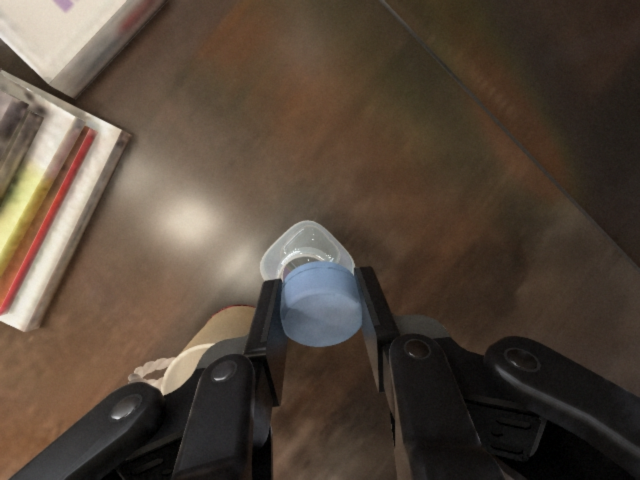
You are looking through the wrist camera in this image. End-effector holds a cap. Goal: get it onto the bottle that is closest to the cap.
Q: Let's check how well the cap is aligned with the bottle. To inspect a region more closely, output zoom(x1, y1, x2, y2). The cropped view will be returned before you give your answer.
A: zoom(240, 250, 380, 390)
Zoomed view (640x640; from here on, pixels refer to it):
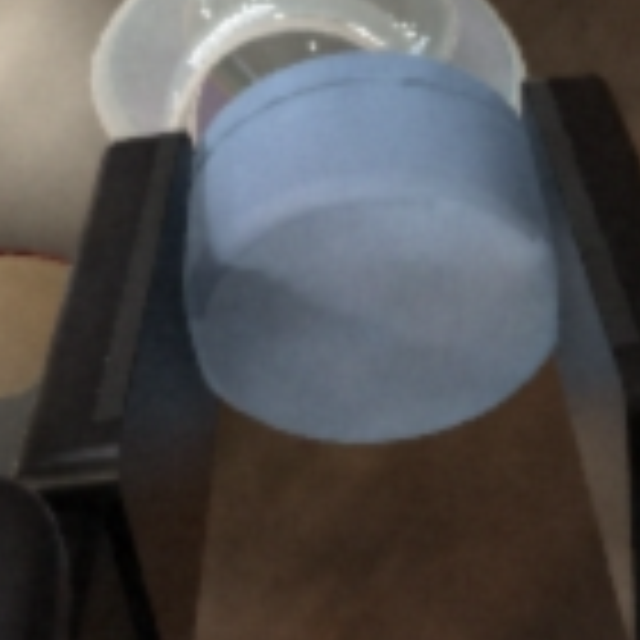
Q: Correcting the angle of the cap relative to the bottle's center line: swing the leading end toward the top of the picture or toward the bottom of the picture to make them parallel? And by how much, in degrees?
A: down, 31°
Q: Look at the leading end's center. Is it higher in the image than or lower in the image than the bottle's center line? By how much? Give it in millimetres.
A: higher, 0.3 mm
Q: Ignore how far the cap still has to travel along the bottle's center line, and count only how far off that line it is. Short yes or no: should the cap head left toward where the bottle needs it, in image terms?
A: Yes
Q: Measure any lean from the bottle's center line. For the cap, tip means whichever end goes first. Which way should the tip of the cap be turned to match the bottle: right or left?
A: Right
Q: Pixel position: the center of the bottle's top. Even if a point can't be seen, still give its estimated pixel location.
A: (299, 154)
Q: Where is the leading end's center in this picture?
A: (363, 186)
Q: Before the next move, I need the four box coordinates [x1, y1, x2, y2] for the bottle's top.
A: [167, 24, 429, 283]
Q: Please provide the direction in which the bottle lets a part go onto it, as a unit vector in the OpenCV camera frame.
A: [-0.02, -0.04, 1.00]
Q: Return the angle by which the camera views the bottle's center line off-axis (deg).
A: 12°
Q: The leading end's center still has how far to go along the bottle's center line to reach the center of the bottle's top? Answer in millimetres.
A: Hard to tell from nearly end-on: about 5 to 18 mm. A side view would help.
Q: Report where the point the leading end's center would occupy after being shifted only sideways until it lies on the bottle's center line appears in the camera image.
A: (292, 190)
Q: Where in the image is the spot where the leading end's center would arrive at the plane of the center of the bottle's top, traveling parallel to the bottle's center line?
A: (360, 151)
